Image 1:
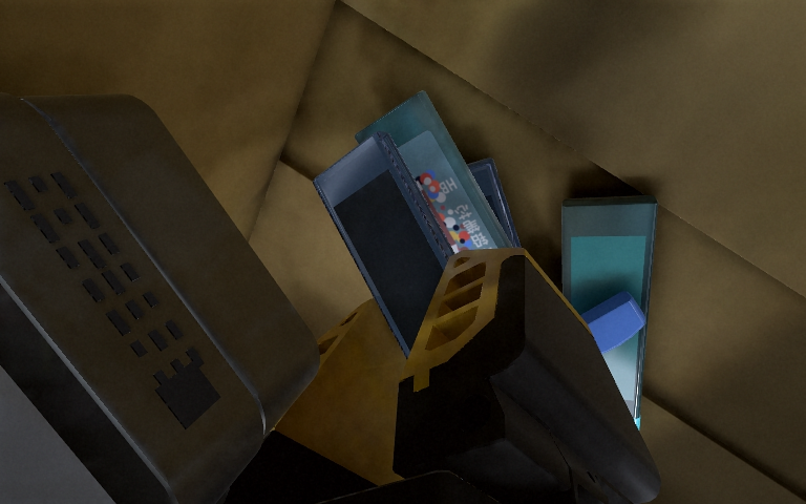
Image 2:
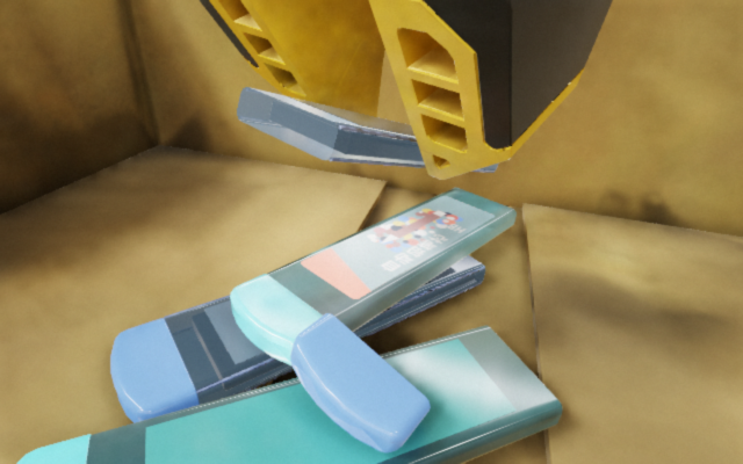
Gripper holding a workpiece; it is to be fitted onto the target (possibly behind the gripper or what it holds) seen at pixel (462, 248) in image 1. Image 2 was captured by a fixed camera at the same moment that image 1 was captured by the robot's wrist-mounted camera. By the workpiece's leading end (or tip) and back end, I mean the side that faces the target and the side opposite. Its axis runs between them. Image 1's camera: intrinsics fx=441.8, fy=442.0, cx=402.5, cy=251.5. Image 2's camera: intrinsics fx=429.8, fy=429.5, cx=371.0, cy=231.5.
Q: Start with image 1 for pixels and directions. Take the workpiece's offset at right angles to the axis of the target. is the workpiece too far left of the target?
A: yes
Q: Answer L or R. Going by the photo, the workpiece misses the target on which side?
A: L
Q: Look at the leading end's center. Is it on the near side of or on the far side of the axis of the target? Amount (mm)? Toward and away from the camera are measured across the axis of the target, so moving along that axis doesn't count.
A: 2.9 mm to the far side
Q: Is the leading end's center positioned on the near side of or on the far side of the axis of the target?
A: far side
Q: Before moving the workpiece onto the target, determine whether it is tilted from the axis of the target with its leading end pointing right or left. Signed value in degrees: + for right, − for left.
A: +12
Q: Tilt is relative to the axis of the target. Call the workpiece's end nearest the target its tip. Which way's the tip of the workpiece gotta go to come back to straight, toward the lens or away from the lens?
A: Toward
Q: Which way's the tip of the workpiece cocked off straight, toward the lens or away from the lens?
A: Away
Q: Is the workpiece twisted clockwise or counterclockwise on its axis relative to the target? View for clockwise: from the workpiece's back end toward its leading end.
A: counterclockwise
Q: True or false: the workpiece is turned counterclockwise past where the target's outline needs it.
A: True
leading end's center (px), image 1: (425, 286)
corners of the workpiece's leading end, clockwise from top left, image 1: (323, 180), (389, 131), (540, 407), (459, 433)
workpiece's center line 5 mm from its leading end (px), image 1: (419, 290)
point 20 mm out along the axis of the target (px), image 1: (450, 274)
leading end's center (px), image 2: (397, 153)
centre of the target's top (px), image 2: (397, 242)
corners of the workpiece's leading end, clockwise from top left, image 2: (235, 119), (429, 149), (494, 174), (328, 163)
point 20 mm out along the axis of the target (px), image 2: (402, 187)
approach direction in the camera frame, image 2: [-0.06, 0.87, 0.50]
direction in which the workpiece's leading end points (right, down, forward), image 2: [-0.30, 0.90, 0.31]
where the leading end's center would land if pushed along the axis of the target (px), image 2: (389, 233)
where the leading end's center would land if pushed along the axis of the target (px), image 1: (445, 247)
